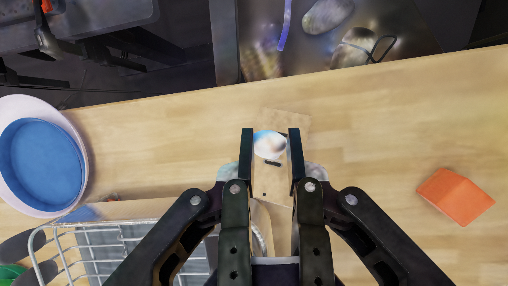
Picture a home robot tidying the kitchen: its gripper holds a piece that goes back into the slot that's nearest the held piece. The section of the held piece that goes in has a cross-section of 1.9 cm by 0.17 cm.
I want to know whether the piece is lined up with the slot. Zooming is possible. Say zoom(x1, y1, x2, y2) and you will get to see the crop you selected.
zoom(220, 100, 320, 200)
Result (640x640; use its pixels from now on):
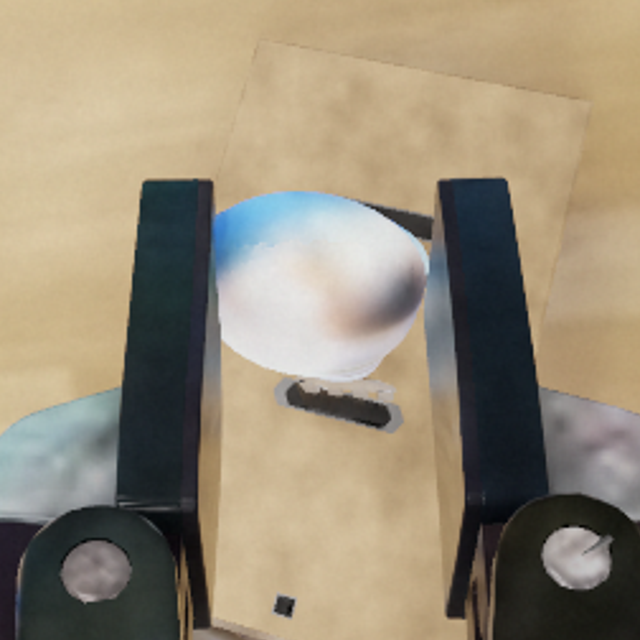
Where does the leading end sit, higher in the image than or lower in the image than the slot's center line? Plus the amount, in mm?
0.2 mm higher
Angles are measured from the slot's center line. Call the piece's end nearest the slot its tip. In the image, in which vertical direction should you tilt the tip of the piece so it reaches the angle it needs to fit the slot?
Down
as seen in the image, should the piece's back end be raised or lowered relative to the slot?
it should be raised.
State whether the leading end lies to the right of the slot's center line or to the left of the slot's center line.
right
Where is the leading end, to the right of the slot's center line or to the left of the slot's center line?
right
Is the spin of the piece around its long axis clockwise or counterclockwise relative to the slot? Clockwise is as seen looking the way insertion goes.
counterclockwise
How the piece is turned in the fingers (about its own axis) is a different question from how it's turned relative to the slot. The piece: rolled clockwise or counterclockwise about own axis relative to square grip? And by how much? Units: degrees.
8° clockwise
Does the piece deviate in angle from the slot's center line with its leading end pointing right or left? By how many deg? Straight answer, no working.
2° left
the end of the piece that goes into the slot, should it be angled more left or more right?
right
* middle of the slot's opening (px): (337, 405)
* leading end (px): (348, 393)
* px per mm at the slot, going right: 5.0
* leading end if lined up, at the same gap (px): (334, 394)
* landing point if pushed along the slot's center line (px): (351, 403)
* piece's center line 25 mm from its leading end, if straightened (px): (339, 359)
